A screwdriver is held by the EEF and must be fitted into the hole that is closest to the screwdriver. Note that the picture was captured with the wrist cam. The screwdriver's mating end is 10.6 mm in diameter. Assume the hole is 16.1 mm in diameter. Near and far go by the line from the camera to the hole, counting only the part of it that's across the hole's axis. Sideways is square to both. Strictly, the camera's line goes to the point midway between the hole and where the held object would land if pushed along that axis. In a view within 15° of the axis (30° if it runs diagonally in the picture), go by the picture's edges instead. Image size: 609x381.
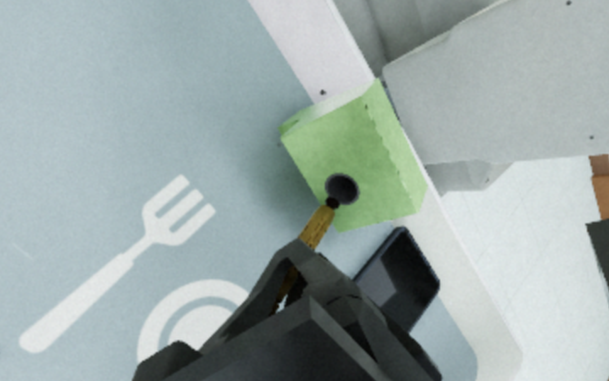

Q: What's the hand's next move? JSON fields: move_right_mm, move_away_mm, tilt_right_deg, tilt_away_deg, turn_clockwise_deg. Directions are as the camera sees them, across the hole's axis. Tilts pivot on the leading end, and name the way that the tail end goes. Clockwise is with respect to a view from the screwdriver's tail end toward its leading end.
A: {"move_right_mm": 0.2, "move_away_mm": -8.9, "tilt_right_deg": 0, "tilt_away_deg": -18, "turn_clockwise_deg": 0}
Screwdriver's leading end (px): (333, 201)
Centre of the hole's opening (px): (341, 189)
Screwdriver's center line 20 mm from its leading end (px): (314, 229)
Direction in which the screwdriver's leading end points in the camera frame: [0.49, -0.75, 0.45]
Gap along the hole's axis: 1 mm
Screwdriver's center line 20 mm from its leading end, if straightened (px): (318, 223)
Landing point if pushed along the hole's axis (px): (334, 200)
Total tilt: 18°
